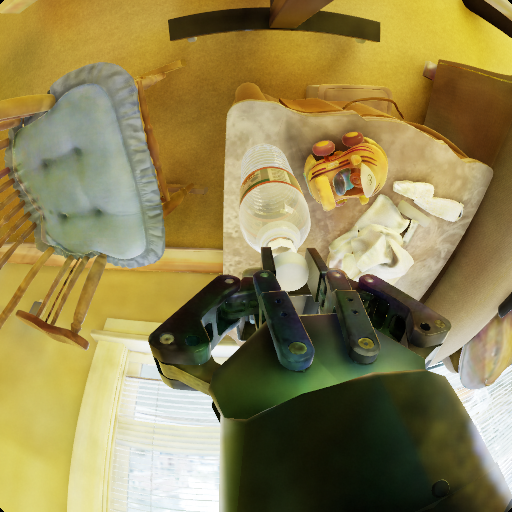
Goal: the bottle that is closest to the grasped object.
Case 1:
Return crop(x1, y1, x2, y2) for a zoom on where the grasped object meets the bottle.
crop(220, 210, 320, 310)
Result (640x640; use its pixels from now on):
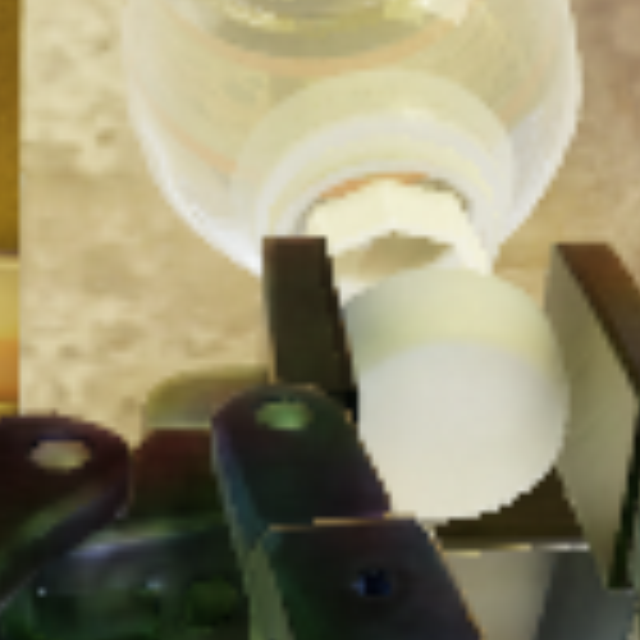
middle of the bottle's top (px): (394, 295)
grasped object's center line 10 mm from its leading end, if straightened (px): (445, 437)
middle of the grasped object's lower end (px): (432, 370)
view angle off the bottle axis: 43°
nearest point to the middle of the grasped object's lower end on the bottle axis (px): (408, 374)
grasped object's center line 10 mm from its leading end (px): (444, 428)
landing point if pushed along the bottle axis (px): (417, 291)
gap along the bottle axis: 13.0 mm
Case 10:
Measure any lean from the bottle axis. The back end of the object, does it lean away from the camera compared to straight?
No
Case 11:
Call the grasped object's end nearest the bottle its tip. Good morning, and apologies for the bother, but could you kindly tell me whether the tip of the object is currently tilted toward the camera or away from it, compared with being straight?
Away
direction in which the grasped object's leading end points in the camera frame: [-0.02, -0.57, 0.82]
